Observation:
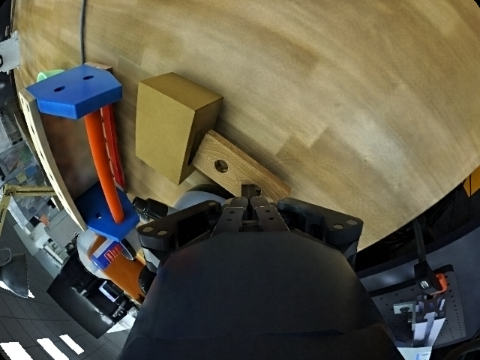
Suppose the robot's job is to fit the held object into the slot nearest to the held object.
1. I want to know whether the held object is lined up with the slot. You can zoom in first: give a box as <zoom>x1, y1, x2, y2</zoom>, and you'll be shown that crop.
<zoom>160, 100, 300, 240</zoom>
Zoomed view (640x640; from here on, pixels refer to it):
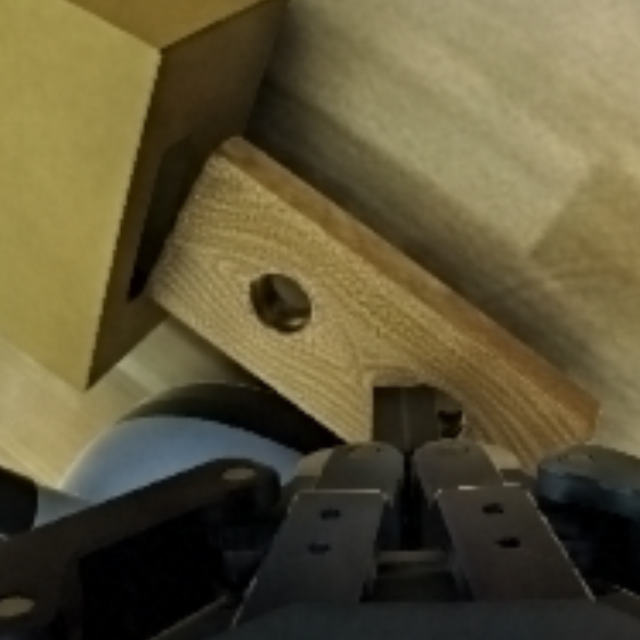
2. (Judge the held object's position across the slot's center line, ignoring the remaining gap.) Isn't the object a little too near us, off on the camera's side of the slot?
No
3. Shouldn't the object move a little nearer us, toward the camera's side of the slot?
Yes
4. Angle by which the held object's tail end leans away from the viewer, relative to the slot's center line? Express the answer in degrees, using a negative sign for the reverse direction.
7.4
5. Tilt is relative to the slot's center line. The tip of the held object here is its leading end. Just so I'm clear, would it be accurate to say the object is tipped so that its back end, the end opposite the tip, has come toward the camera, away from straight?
No
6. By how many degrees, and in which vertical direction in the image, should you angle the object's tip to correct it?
3.9° down
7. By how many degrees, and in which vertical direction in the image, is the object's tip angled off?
3.9° up
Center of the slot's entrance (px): (158, 221)
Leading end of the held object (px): (185, 214)
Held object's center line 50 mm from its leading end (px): (385, 360)
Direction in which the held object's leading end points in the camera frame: [-0.81, -0.59, -0.05]
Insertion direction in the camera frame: [-0.84, -0.53, 0.08]
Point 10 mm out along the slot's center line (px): (198, 247)
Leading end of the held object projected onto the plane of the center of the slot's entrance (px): (173, 207)
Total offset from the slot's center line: 5 mm
